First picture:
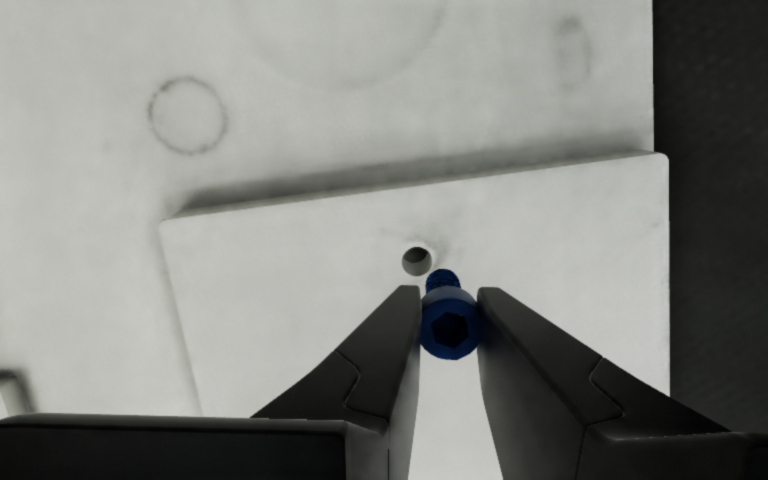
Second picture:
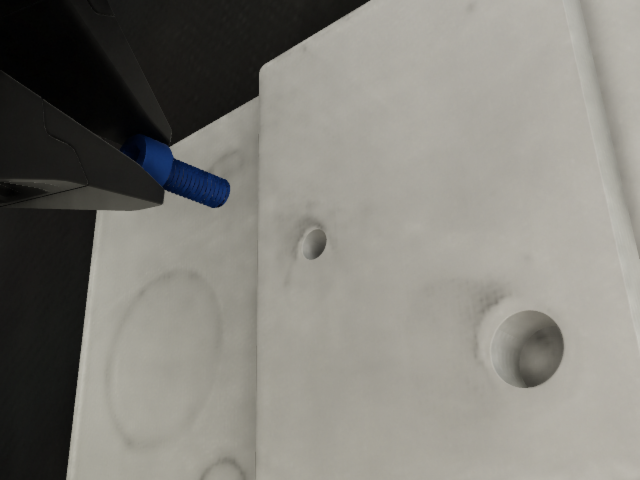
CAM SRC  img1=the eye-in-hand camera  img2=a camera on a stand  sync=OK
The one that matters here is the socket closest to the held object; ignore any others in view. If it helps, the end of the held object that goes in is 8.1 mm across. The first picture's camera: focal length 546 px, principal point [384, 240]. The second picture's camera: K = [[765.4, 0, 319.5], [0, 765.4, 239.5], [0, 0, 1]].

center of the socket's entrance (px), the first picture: [417, 261]
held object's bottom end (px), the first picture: [442, 284]
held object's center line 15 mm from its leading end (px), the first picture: [446, 306]
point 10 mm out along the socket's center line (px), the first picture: [419, 271]
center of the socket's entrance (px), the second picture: [313, 244]
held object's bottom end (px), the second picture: [219, 194]
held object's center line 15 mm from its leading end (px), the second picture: [173, 175]
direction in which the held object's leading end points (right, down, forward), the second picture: [0.66, 0.26, 0.70]
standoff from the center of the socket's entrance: 33 mm
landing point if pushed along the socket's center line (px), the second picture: [304, 235]
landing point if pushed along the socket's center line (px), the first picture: [429, 248]
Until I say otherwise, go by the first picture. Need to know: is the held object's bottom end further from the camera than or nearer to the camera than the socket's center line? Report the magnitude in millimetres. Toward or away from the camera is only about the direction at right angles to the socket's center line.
3 mm nearer
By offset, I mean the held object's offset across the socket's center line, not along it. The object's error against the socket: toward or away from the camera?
Toward
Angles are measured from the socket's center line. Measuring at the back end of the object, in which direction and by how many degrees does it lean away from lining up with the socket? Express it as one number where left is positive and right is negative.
+3.2°
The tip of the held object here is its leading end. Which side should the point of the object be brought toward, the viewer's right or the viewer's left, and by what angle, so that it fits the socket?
The viewer's left, 3.2°
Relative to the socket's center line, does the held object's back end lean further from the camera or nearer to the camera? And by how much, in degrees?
2.0° nearer
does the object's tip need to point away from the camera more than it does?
no
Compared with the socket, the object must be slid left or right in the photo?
Left
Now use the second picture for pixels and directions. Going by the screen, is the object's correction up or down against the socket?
The correction is down on the screen.
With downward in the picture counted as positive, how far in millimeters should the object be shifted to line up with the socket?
+1 mm
